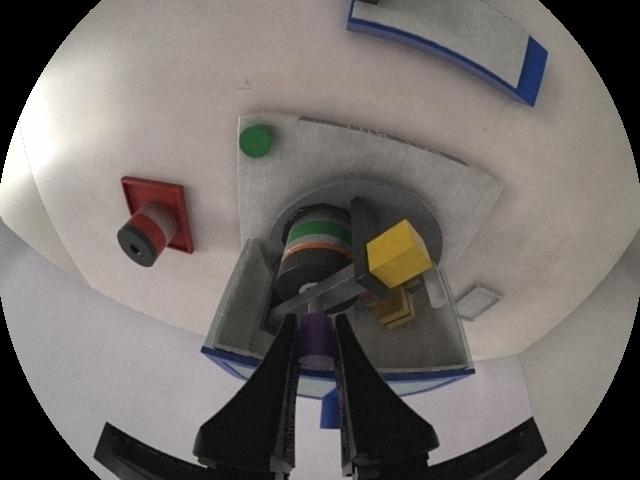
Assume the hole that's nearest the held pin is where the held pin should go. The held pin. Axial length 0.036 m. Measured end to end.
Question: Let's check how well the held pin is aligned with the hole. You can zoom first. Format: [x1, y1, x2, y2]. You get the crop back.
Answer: [260, 250, 360, 350]
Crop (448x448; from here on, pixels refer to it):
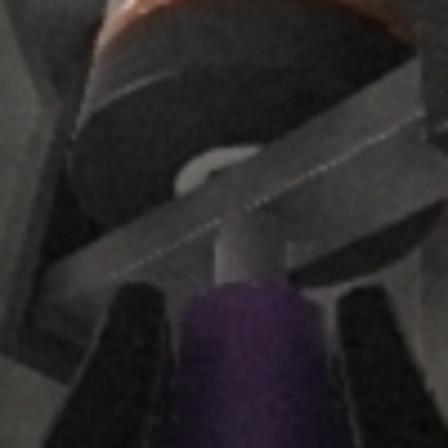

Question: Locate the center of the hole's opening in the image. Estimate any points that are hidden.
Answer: [249, 251]

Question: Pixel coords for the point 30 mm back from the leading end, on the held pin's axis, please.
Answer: [252, 445]

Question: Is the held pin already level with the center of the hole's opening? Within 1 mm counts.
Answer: Yes

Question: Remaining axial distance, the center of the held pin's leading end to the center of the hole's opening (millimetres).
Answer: 1 mm

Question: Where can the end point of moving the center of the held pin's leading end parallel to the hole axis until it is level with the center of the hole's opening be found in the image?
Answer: [251, 213]

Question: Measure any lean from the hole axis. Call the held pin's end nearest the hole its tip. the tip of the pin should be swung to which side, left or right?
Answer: right

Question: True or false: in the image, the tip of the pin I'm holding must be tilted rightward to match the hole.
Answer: True

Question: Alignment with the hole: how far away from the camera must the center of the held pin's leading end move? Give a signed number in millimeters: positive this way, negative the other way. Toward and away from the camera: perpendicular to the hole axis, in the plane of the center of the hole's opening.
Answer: +9

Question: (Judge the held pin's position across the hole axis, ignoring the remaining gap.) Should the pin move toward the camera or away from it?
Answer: away
